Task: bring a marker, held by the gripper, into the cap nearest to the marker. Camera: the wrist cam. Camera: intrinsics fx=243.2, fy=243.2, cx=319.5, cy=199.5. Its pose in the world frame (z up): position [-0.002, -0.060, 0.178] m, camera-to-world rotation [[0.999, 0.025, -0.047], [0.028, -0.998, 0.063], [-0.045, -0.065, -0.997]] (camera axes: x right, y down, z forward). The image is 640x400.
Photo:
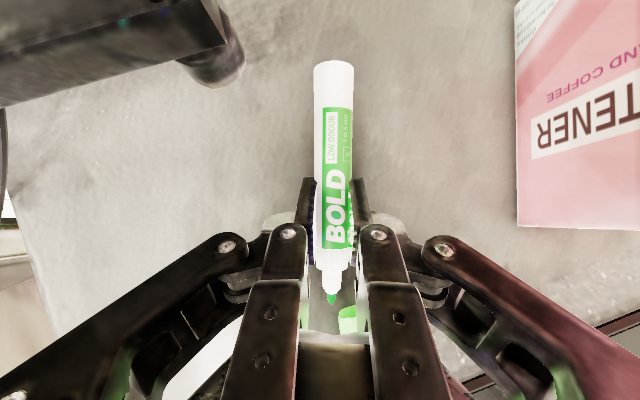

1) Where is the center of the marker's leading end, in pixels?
(331, 303)
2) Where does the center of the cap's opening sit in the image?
(352, 311)
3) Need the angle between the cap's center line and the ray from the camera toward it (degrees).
69
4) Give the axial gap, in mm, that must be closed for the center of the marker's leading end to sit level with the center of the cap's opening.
6.9 mm
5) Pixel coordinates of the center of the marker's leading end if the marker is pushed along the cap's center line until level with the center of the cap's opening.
(334, 317)
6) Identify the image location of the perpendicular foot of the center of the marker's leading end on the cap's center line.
(349, 297)
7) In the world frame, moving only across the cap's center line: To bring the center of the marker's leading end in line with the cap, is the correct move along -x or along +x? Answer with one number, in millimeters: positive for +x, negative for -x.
9.0
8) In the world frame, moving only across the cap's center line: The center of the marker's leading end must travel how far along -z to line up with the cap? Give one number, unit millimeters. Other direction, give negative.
3.4
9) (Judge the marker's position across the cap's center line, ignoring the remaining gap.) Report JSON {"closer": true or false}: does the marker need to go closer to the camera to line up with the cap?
{"closer": false}
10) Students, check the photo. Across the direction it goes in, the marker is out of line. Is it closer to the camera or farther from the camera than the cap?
Closer
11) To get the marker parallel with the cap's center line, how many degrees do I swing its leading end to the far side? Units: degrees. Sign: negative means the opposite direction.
-9
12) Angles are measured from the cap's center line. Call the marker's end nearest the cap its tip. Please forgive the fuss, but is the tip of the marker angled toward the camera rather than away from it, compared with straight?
No
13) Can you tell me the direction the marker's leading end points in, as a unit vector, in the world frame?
[0.02, -0.99, -0.14]
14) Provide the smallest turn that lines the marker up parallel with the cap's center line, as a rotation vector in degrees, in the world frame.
[-8, -2, 13]
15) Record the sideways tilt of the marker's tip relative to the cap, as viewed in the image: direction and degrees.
Left, 12°
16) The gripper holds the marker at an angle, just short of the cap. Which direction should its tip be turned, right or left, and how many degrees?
Right, 12 degrees
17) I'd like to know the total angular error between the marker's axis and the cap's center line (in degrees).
15
